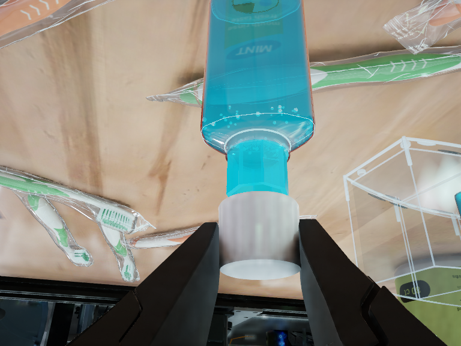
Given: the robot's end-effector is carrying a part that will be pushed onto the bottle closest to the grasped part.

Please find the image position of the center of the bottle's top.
(257, 196)
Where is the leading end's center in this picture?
(258, 207)
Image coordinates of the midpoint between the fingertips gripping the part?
(259, 227)
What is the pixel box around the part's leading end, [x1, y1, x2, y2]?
[218, 190, 298, 221]
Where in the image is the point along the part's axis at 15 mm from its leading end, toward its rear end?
(259, 259)
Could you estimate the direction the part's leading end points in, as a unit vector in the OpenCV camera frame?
[0.01, -0.88, 0.47]
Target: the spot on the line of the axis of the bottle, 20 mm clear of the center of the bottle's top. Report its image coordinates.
(258, 265)
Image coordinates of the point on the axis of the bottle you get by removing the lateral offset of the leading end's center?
(257, 204)
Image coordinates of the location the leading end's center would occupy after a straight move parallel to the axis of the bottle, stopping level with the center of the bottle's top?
(258, 200)
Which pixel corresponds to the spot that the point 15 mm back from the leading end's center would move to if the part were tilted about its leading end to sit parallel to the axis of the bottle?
(258, 258)
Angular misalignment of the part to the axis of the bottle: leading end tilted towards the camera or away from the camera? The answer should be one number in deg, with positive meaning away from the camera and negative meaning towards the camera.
-1
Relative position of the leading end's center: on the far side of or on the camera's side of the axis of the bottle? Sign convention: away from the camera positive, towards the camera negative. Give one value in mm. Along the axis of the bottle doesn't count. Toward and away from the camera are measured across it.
2.5
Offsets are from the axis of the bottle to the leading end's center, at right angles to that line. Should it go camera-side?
Yes.
